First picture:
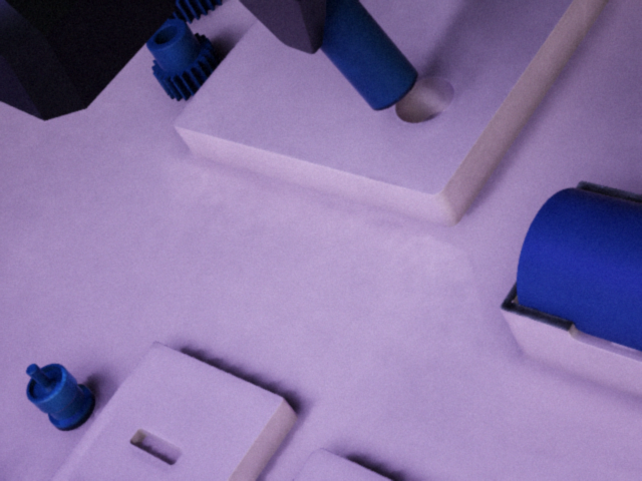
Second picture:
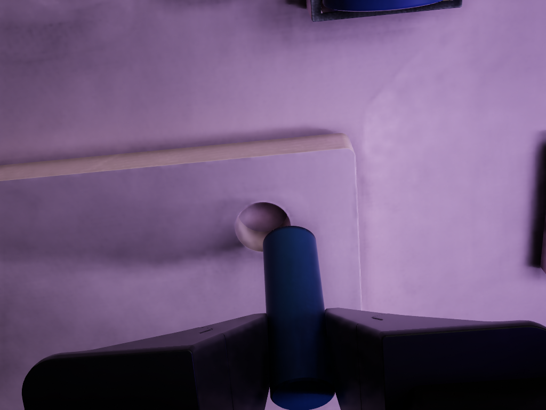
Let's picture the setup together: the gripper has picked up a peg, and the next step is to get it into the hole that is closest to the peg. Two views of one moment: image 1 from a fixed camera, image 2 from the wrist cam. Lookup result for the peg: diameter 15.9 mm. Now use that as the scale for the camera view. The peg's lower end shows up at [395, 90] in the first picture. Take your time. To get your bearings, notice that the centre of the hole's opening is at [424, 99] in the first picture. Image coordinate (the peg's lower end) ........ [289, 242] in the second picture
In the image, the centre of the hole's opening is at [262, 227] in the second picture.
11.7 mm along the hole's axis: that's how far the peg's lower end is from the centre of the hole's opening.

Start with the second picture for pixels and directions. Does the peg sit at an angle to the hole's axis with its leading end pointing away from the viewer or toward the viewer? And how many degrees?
20° toward
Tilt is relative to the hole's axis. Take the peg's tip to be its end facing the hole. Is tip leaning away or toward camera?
toward
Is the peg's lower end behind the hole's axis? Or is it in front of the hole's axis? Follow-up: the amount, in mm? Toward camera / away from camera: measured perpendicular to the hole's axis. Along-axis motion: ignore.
0.6 mm in front
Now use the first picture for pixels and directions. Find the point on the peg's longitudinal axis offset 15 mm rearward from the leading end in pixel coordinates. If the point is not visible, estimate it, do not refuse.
[361, 51]
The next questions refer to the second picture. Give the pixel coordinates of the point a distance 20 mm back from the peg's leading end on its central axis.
[294, 297]
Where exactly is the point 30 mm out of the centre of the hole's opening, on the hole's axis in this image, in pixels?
[263, 278]
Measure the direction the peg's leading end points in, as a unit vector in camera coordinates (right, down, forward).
[-0.05, -0.71, 0.70]
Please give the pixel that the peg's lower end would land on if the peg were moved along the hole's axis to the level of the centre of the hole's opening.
[287, 224]
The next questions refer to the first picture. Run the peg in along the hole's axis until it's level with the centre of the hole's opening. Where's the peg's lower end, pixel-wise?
[410, 120]
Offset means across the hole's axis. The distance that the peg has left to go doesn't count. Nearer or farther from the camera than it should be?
nearer
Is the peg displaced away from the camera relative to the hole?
No
